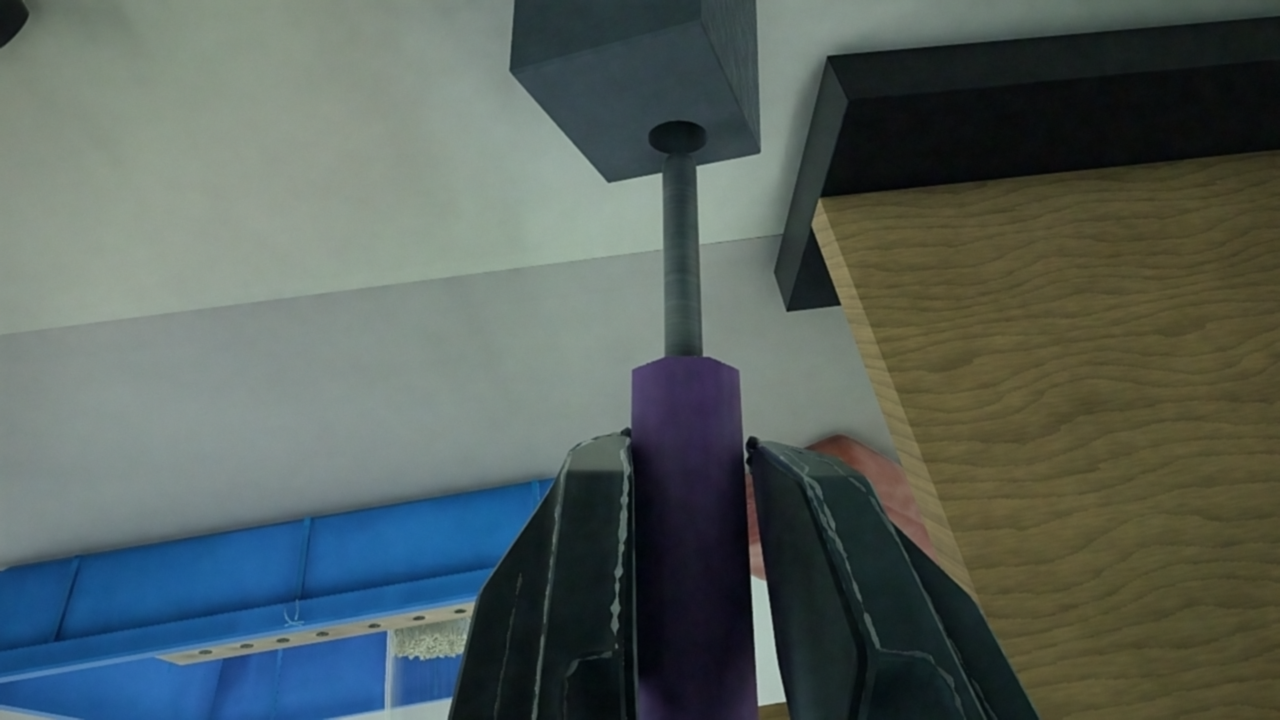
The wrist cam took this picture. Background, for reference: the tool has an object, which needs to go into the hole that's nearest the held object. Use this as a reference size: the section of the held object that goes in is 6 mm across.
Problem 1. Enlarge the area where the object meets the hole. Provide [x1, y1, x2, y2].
[520, 50, 800, 330]
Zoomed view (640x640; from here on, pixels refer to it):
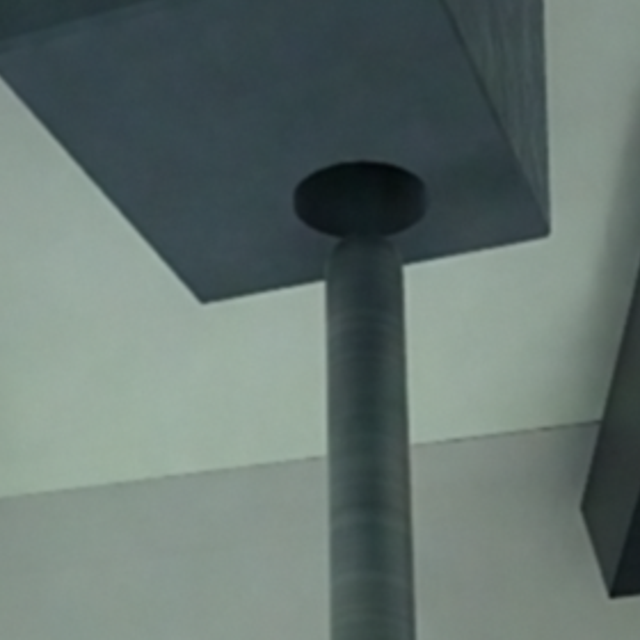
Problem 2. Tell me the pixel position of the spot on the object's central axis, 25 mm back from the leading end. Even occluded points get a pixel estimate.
(370, 524)
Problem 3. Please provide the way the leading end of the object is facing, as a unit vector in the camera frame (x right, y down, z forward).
[0.00, -0.92, 0.40]
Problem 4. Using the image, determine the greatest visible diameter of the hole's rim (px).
138 px
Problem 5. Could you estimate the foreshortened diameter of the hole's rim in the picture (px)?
77 px
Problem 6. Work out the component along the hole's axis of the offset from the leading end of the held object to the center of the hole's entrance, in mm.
3 mm
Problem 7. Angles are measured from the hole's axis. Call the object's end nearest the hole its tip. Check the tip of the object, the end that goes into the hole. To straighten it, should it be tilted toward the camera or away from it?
Toward the camera
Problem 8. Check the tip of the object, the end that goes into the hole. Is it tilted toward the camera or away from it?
Away from it
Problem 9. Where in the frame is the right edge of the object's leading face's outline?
(397, 239)
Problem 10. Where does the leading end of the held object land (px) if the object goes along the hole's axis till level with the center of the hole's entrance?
(363, 204)
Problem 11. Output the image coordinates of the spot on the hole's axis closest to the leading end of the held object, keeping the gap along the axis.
(361, 238)
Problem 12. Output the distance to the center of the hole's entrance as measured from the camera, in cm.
13.5 cm
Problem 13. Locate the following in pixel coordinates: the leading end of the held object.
(363, 240)
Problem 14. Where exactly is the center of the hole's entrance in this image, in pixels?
(361, 201)
